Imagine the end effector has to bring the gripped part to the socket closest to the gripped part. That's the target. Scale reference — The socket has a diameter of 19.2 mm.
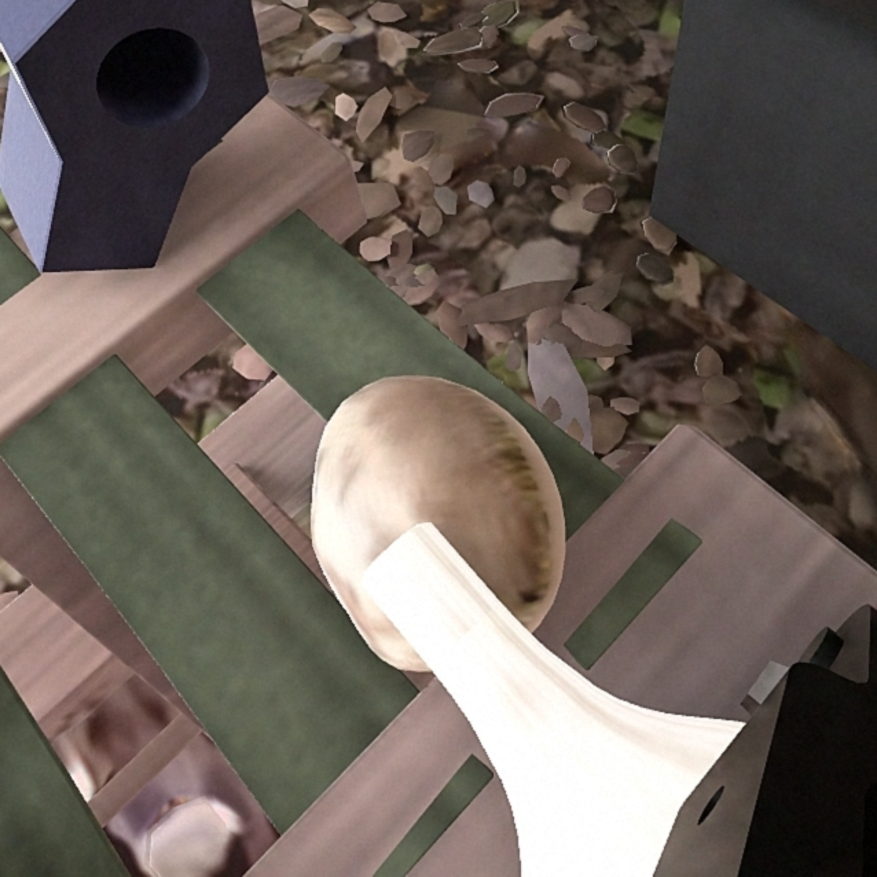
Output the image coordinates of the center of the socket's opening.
(154, 80)
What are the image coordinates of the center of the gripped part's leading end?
(392, 549)
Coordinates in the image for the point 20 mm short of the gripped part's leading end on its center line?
(503, 677)
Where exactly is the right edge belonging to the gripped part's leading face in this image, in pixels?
(427, 517)
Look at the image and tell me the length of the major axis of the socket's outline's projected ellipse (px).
115 px
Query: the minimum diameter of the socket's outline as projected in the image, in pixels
96 px
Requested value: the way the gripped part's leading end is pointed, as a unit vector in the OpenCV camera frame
[-0.67, -0.70, 0.24]
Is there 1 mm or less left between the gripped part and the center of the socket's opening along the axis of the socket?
no
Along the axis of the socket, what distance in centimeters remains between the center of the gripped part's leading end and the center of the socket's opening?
9.1 cm
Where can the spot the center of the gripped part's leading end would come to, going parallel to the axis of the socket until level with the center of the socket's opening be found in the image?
(126, 111)
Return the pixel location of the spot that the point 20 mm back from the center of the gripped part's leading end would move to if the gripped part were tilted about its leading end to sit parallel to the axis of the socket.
(481, 694)
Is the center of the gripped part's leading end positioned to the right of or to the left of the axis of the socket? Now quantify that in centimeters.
left, 0.7 cm
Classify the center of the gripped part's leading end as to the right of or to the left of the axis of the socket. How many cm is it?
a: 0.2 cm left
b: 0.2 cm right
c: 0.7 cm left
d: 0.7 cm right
c
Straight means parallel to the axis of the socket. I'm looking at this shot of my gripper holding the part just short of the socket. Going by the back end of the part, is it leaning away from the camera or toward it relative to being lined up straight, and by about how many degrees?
Away from the camera, 11°
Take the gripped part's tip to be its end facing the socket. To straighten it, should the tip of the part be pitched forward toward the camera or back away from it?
The tip should be pitched back away from the camera.
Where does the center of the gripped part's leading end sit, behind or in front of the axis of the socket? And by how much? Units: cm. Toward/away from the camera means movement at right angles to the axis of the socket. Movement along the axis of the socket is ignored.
behind, 0.3 cm
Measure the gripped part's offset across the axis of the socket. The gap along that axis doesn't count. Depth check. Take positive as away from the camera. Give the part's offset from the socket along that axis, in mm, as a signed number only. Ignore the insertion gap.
+3
